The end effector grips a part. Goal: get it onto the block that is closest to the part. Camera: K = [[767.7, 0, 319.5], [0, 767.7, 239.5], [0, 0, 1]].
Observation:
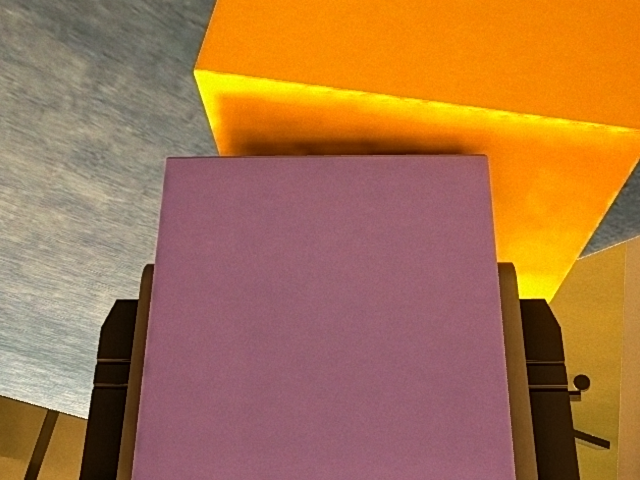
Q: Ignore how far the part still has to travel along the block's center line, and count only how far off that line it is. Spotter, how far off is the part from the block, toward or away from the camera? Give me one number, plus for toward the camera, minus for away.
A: +2.7 mm
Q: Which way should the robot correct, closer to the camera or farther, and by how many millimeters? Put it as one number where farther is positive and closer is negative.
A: +2.7 mm
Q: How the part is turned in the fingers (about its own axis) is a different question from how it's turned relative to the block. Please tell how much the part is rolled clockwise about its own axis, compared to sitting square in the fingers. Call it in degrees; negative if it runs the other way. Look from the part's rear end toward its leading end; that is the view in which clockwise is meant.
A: 1
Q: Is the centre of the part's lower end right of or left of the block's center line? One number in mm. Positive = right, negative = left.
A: -13.0
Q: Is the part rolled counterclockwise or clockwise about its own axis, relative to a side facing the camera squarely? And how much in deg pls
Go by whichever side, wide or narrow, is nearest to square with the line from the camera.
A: Counterclockwise, 2°
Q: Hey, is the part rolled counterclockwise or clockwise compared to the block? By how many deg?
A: Clockwise, 1°
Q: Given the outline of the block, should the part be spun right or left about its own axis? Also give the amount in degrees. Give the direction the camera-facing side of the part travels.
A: Left, 1°
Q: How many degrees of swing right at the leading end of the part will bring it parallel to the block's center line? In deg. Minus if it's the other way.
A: 11
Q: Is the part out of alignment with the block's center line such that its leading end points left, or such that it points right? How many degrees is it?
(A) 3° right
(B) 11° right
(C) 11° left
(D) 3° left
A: C
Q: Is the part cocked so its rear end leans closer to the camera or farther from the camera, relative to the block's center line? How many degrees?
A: Farther, 1°
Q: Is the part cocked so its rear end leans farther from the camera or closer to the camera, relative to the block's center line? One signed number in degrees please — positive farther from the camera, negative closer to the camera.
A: 1
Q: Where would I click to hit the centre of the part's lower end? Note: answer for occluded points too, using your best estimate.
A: [329, 222]
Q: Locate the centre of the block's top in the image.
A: [403, 209]
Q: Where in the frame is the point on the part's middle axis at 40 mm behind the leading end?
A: [327, 445]
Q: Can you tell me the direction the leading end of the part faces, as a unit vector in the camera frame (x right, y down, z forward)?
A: [0.01, -0.92, 0.40]
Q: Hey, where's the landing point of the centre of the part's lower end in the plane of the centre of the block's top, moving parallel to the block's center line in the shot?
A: [336, 190]
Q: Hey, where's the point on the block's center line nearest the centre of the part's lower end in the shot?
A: [398, 241]
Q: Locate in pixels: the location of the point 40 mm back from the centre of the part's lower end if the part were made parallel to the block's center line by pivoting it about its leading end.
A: [282, 439]
